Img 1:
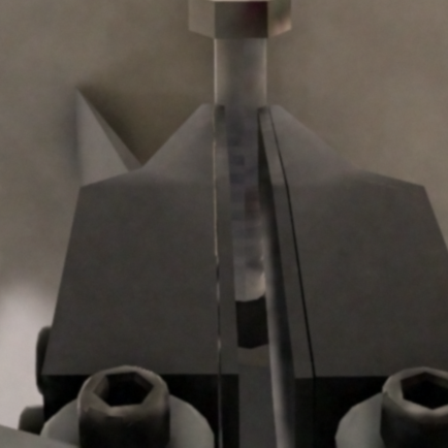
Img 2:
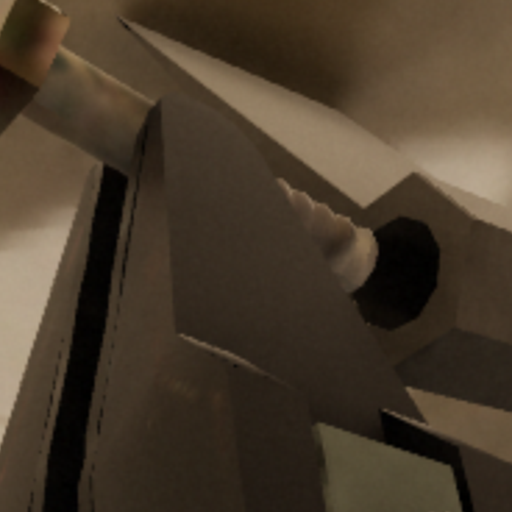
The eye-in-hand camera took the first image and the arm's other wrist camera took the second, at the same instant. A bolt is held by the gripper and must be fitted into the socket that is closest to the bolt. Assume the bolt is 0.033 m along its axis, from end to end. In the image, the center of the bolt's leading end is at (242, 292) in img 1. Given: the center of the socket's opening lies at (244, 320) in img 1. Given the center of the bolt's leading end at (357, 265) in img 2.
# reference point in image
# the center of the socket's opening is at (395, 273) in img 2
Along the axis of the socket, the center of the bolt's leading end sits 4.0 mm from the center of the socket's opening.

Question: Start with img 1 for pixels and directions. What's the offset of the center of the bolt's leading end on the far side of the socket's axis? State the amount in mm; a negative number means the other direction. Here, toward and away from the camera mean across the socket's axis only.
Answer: -0.2
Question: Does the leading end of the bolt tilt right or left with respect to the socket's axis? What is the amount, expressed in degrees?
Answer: 1.2° right
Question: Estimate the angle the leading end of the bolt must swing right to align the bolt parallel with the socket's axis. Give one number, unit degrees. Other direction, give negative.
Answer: -1.2
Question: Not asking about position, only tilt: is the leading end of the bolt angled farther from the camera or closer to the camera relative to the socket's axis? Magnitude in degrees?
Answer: 15.3° closer
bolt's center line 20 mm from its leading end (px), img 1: (240, 115)
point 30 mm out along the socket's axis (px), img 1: (247, 83)
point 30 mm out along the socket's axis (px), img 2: (74, 161)
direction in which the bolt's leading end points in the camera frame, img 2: [0.81, 0.52, 0.27]
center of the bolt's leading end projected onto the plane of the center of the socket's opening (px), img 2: (393, 277)
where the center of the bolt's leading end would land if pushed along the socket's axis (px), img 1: (241, 321)
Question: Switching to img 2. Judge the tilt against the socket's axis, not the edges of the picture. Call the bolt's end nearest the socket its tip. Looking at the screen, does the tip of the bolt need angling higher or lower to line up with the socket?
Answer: Higher
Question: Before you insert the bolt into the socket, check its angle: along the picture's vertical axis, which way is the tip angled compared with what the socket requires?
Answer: Down
